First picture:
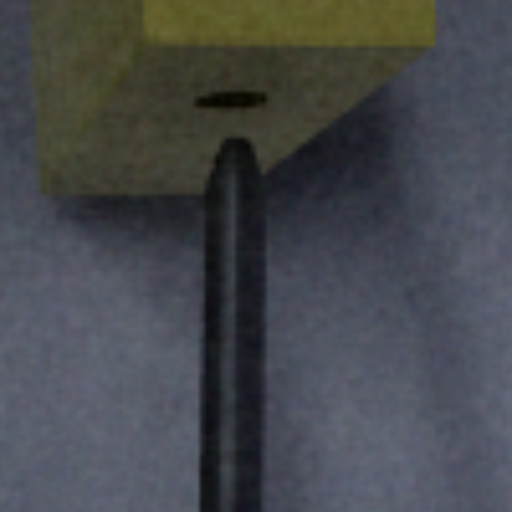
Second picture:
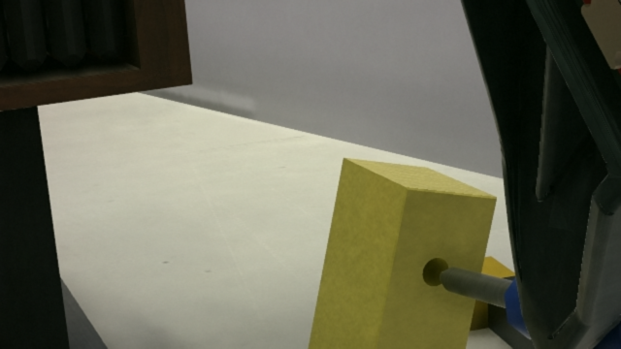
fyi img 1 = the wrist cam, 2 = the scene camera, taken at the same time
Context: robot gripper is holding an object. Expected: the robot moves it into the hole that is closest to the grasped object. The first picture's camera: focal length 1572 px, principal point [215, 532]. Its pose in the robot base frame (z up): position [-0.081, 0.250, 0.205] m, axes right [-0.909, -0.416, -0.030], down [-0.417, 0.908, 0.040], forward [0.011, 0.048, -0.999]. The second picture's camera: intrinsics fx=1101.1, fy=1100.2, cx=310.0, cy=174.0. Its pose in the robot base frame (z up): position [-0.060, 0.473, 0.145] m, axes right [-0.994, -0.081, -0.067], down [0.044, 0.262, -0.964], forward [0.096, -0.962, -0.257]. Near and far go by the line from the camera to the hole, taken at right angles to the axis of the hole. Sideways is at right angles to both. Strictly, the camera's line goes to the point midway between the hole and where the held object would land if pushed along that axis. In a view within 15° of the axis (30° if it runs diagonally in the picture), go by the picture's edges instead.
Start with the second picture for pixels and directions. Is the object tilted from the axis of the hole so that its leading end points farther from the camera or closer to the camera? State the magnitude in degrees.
Farther, 10°

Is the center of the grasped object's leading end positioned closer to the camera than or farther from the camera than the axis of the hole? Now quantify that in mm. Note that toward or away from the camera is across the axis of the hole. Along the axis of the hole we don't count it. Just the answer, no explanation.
Farther, 0.3 mm

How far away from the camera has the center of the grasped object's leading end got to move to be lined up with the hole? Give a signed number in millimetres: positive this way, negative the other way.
-0.3

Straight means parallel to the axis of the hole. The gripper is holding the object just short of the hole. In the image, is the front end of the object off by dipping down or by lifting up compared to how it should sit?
down

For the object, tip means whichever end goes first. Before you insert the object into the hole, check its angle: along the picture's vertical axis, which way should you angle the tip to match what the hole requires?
Up

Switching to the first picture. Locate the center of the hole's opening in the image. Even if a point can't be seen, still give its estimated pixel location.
[231, 101]

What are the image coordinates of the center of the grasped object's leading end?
[236, 141]

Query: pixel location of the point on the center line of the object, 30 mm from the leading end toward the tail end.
[232, 443]

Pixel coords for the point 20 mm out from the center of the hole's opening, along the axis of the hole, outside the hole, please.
[242, 308]

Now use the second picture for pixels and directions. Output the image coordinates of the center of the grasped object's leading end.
[444, 277]

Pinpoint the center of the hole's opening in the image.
[435, 272]

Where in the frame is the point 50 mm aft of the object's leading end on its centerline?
[553, 306]

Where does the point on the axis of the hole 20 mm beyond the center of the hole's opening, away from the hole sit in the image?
[479, 297]

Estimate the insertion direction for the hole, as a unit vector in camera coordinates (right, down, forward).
[-0.39, -0.21, 0.90]

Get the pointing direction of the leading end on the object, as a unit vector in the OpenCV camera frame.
[-0.31, -0.03, 0.95]

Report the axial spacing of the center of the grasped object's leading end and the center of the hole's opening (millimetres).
3.8 mm

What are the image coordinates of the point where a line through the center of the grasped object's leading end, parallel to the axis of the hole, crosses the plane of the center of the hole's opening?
[436, 272]

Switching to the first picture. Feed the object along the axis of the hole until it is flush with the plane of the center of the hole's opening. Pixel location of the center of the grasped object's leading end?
[234, 101]
